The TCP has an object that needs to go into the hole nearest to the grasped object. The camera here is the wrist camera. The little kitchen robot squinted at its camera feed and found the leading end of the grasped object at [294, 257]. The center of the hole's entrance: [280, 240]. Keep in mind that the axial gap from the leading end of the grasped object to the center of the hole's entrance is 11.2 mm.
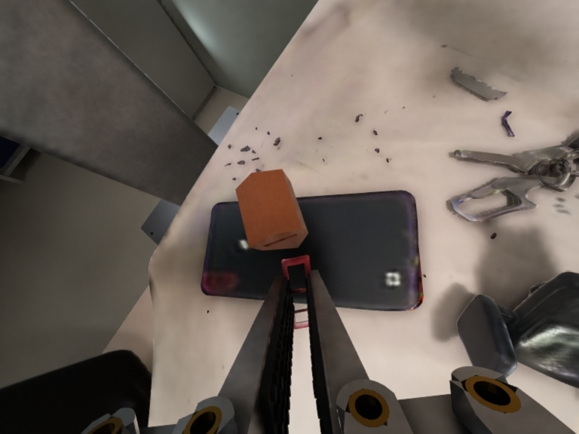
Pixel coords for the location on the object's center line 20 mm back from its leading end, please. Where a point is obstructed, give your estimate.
[301, 292]

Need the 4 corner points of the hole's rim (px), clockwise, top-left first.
[262, 246], [295, 233], [298, 234], [265, 246]

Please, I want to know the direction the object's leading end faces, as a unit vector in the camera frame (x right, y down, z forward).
[-0.18, -0.98, 0.09]

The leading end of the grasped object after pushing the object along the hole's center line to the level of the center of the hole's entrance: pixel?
[289, 238]

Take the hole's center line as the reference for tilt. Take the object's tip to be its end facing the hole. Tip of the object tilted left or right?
Right

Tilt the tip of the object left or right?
Left

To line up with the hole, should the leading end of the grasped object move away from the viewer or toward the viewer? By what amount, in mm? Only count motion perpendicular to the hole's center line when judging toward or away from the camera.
Unclear from this view: somewhere between 10.0 mm toward and 1.0 mm away. A closer look or another angle would help.

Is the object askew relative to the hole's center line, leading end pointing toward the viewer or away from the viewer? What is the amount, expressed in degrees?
14° toward
